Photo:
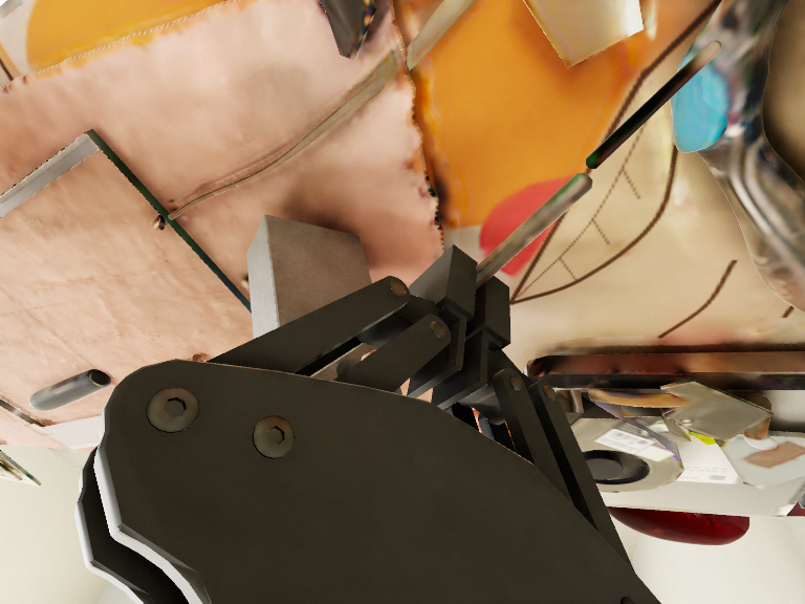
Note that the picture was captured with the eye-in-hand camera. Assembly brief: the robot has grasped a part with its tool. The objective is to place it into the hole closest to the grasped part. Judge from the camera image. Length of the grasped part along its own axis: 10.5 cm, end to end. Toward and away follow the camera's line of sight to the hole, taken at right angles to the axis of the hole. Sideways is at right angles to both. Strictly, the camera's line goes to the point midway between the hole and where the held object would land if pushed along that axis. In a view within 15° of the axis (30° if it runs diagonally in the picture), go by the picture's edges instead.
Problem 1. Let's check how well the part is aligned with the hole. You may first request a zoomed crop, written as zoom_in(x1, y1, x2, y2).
zoom_in(290, 340, 400, 450)
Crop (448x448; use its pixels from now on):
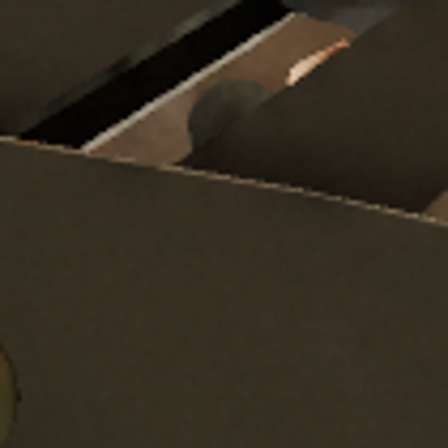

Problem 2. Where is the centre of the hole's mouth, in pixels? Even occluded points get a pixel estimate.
[249, 138]

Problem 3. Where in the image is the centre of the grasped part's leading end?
[331, 118]

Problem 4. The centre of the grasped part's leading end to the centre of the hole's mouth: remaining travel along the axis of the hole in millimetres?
11 mm

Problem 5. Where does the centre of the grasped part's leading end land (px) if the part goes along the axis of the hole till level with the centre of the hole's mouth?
[262, 183]

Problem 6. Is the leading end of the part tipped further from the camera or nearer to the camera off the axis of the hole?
nearer

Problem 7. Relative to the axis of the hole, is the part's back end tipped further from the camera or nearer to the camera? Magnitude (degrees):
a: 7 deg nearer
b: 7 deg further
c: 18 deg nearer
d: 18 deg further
b

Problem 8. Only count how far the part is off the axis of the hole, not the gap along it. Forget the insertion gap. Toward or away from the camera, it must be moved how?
Away from the camera

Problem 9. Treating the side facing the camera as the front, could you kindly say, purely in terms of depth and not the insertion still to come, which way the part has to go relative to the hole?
Toward the back

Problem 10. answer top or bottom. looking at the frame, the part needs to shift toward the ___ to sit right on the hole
top

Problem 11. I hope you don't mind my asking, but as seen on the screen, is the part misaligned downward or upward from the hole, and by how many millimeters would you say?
Downward, 3 mm

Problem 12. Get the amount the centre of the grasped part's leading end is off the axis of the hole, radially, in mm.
4 mm
